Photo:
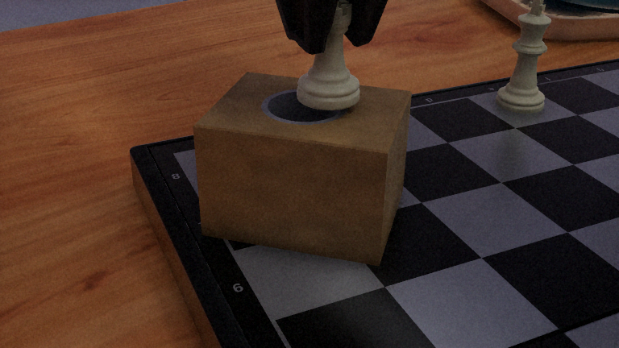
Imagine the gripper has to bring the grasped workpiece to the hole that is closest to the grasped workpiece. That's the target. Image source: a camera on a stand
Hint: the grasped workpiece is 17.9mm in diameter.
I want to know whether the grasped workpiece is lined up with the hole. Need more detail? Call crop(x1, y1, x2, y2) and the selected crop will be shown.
crop(220, 0, 450, 230)
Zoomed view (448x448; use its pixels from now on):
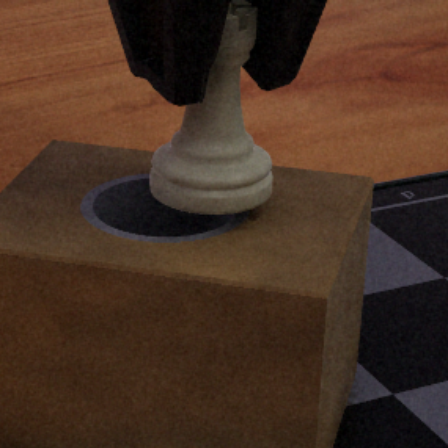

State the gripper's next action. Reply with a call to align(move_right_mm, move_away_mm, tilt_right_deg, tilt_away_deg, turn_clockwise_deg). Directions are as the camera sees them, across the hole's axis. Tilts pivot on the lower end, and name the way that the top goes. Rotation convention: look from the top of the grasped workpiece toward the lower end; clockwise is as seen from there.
align(-6.7, -0.1, 0, 0, 0)

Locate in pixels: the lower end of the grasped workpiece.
[210, 190]

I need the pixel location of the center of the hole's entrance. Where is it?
[165, 205]

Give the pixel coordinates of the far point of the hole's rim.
[166, 177]

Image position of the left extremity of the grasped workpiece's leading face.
[149, 189]

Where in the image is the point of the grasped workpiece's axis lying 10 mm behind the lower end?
[212, 126]

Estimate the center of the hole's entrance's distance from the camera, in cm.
19.8 cm

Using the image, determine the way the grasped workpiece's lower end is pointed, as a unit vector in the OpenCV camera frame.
[-0.02, 0.87, 0.49]

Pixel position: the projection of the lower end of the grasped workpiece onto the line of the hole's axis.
[165, 190]

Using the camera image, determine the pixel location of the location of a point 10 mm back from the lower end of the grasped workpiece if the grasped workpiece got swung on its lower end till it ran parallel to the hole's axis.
[212, 126]

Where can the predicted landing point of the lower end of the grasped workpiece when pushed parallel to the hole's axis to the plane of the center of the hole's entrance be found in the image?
[210, 206]
